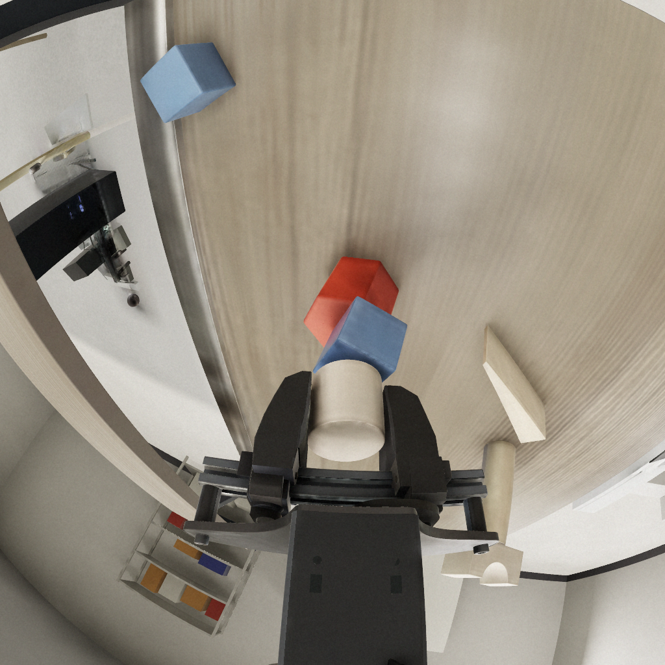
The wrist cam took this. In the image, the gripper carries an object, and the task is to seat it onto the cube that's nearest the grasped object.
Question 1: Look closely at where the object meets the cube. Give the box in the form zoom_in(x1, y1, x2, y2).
zoom_in(290, 290, 440, 440)
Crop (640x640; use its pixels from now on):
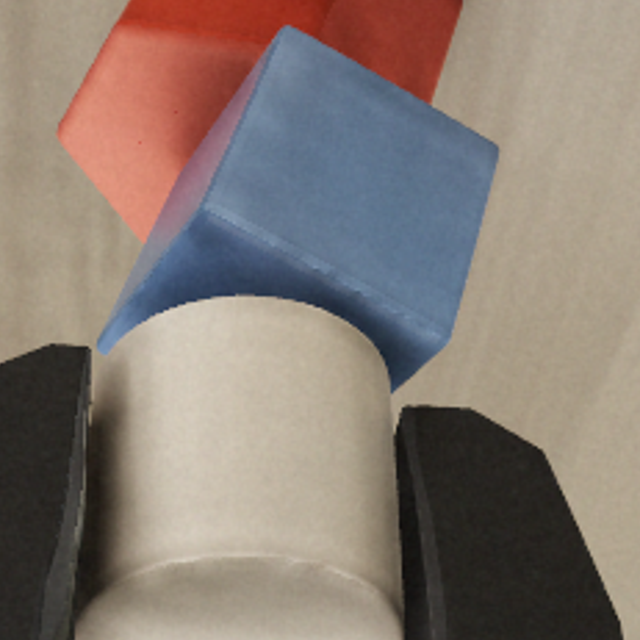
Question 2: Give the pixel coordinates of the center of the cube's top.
(259, 350)
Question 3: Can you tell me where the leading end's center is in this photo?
(242, 399)
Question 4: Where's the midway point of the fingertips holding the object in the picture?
(240, 444)
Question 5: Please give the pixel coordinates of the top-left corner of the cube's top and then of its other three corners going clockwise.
(199, 200), (453, 346), (309, 473), (89, 351)
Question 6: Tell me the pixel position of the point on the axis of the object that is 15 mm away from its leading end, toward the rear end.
(241, 521)
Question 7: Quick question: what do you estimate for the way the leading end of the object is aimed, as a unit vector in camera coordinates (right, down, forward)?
[0.03, -0.65, 0.76]
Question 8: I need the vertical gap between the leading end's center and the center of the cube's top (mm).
6.6
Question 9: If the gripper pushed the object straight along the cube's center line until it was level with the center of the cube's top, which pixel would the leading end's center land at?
(262, 349)
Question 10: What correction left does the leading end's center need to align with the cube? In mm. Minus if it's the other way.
+0.2
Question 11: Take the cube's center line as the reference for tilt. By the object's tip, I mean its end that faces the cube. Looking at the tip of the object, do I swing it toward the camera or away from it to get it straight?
Toward
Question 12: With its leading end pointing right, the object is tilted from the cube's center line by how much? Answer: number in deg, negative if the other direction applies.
-16
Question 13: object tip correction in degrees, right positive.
16
